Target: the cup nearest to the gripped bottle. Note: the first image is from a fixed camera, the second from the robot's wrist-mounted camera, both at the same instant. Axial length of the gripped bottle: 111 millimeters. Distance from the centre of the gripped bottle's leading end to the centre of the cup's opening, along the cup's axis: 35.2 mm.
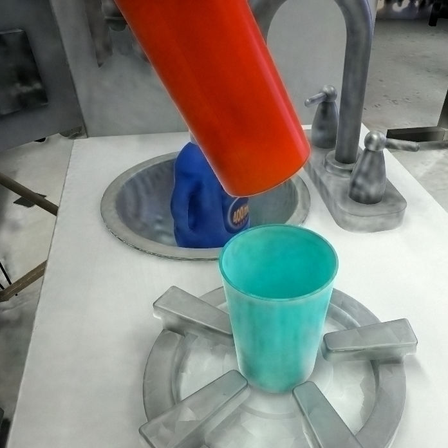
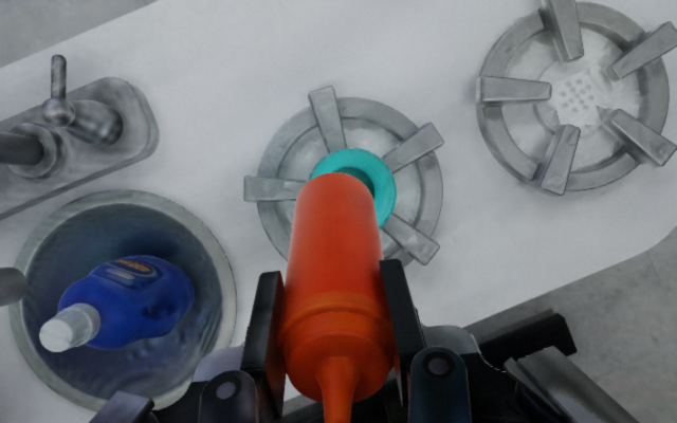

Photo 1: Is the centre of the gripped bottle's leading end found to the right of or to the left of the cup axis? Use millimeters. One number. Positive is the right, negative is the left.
-5.1

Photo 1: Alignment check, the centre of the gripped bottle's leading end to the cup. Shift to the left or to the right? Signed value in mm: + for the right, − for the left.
5.1

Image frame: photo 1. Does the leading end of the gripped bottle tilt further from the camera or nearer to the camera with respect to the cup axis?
Nearer

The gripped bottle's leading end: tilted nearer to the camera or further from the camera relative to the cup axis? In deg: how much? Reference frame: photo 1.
Nearer, 3°

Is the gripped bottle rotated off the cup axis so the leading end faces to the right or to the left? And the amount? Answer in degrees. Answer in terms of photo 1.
Right, 27°

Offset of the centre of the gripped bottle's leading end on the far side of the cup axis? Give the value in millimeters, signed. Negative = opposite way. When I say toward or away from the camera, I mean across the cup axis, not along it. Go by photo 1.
9.7

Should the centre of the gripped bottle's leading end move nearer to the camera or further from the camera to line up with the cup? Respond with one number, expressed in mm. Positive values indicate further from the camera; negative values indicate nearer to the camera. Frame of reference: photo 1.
-9.7
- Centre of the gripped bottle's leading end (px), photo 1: (268, 169)
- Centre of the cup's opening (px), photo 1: (279, 258)
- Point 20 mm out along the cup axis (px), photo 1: (280, 218)
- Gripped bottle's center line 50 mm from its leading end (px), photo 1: (195, 33)
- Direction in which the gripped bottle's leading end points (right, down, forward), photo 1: [0.39, 0.72, 0.57]
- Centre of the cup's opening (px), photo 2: (351, 193)
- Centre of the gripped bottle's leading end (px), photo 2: (334, 207)
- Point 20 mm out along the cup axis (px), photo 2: (352, 192)
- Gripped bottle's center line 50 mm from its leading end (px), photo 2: (336, 274)
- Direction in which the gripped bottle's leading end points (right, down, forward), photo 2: [-0.02, -0.49, 0.87]
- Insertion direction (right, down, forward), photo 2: [0.00, -0.04, 1.00]
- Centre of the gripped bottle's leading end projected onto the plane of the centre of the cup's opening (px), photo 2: (335, 205)
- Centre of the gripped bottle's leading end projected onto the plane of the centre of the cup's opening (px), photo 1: (267, 243)
